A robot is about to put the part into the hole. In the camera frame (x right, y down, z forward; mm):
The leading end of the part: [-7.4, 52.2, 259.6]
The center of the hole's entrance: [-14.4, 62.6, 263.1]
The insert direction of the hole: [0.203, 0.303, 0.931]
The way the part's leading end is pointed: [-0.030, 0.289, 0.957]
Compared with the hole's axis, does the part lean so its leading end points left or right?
left

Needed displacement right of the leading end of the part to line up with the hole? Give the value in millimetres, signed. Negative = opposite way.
-8.2

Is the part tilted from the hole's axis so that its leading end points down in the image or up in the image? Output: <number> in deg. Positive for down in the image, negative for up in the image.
-1

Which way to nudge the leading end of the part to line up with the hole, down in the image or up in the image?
down
